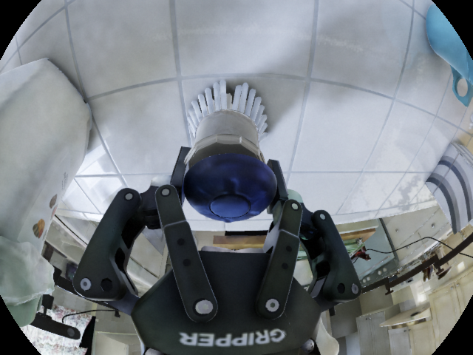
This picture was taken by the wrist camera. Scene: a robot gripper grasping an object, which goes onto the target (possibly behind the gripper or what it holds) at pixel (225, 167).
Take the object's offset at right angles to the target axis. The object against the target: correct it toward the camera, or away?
toward the camera
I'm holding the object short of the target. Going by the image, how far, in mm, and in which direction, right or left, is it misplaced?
4 mm, right
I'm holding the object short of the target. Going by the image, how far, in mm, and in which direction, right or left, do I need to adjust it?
4 mm, left
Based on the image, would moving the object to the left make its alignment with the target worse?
No
